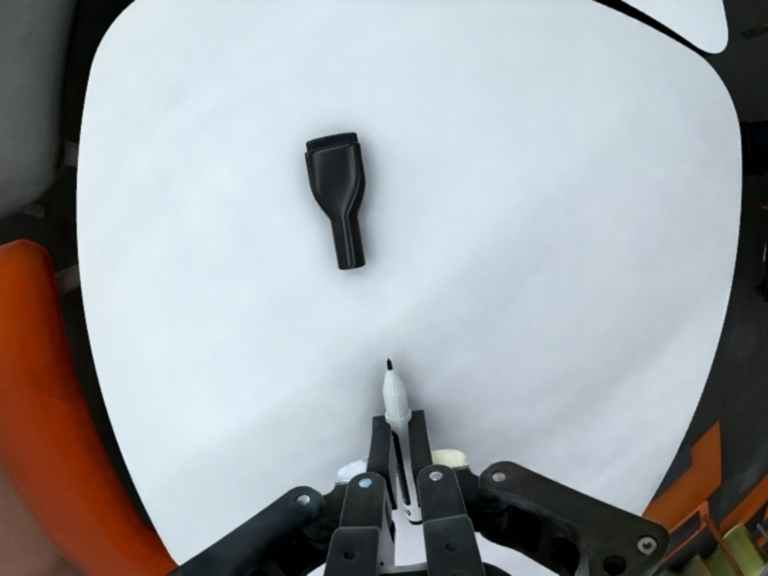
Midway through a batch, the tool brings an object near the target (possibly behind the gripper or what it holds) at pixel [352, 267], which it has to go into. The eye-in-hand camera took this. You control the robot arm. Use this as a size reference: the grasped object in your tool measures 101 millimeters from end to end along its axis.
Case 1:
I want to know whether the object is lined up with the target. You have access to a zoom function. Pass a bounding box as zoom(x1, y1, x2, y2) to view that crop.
zoom(290, 250, 500, 460)
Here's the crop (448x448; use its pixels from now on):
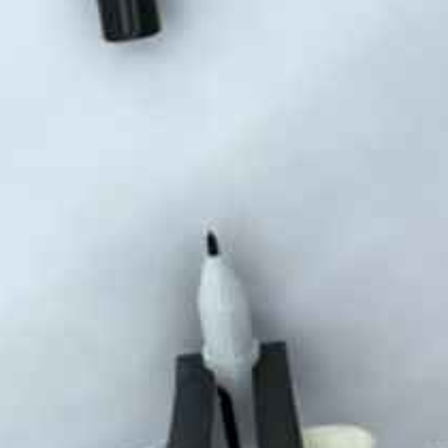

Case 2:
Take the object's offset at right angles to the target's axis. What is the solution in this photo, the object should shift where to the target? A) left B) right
A

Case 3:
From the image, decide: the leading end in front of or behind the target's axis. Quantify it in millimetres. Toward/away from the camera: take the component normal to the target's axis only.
Unclear from this view: somewhere between 17.0 mm in front and 6.0 mm in front. A closer look or another angle would help.

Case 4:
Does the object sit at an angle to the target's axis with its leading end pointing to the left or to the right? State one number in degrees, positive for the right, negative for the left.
-1
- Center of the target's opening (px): x=133, y=36
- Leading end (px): x=209, y=229
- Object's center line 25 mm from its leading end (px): x=229, y=344
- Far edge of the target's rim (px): x=133, y=32
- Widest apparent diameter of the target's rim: 51 px
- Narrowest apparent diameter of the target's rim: 7 px
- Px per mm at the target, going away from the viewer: 0.9
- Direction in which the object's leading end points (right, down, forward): [-0.16, -0.95, -0.28]
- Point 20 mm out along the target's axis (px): x=152, y=148
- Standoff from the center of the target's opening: 33.8 mm
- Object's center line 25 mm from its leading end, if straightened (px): x=229, y=349
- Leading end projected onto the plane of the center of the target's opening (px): x=177, y=35
